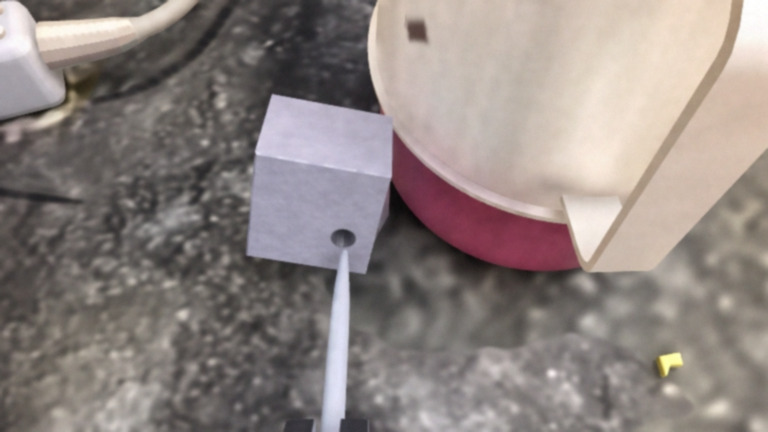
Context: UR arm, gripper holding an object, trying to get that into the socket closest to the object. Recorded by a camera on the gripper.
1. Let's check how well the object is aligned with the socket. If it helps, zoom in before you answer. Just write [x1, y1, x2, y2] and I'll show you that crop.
[270, 200, 400, 330]
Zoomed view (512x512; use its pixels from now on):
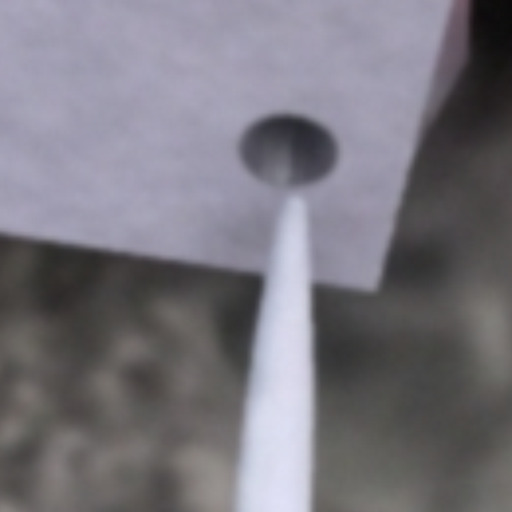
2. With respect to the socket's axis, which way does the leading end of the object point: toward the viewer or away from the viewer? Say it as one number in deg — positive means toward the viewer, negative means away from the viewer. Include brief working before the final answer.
If it were straight, the object would be seen about 44° from end-on
It's seen about 46° from end-on
Its tail end leans 46 - 44 = 2° away from the viewer, so its leading end points toward the viewer
Answer: +2
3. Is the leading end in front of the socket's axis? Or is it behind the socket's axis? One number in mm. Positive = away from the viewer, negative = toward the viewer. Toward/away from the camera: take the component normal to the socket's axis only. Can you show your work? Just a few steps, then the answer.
Leading end at (292, 206), socket at (288, 150)
Gap along the axis ≈ 0.5 mm
Pushed straight in, it lands at (293, 202)
Its miss has a component of 51.0 px away from the viewer
Scale that way ≈ 8.62 px/mm
Offset = 51.0 / 8.62 = 5.9 mm
Answer: +5.9
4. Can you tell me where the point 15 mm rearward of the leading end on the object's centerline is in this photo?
(283, 340)
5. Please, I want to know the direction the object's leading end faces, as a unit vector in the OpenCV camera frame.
[0.00, -0.68, 0.73]
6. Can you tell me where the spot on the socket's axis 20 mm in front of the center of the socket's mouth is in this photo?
(271, 326)
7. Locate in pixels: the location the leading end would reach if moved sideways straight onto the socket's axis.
(288, 154)
